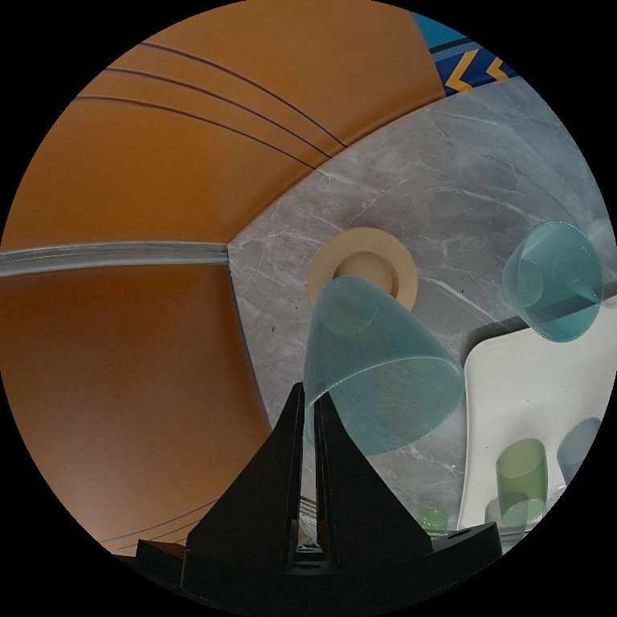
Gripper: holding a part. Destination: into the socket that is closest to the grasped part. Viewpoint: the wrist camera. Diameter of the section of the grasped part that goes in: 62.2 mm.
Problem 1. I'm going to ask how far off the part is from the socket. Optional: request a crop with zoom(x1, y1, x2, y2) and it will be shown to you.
zoom(230, 180, 530, 480)
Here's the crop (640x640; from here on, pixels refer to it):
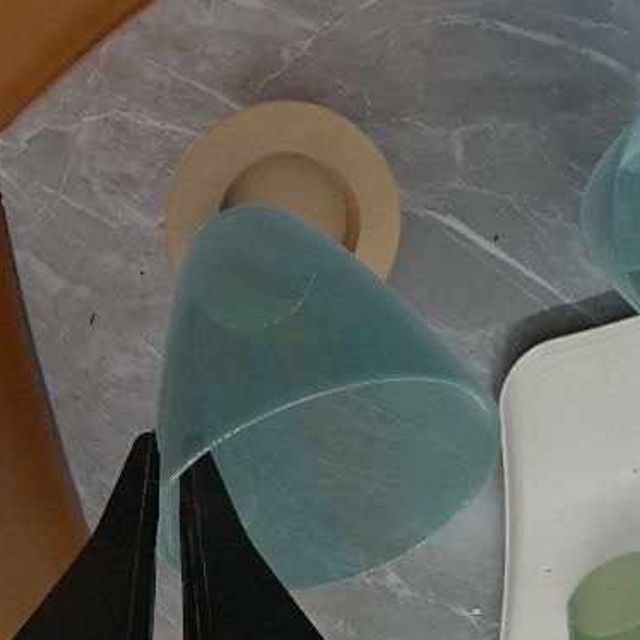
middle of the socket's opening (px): [291, 227]
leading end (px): [250, 268]
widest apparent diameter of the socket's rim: 150 px
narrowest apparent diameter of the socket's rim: 142 px
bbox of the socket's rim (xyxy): [216, 150, 360, 300]
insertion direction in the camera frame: [-0.02, -0.24, 0.97]
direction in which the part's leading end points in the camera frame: [-0.02, -0.46, 0.89]
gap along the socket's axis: 0.010 m
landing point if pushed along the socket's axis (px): [246, 263]
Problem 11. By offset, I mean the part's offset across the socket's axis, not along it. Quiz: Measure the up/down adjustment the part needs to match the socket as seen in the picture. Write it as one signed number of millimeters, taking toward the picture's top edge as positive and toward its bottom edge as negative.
+16 mm
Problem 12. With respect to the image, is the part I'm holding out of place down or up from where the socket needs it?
down
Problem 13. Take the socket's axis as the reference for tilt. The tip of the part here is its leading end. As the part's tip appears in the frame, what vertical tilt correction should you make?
Tip tilted down
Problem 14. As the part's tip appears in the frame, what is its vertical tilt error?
Tip tilted up
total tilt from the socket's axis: 13 deg
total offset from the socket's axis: 0.025 m
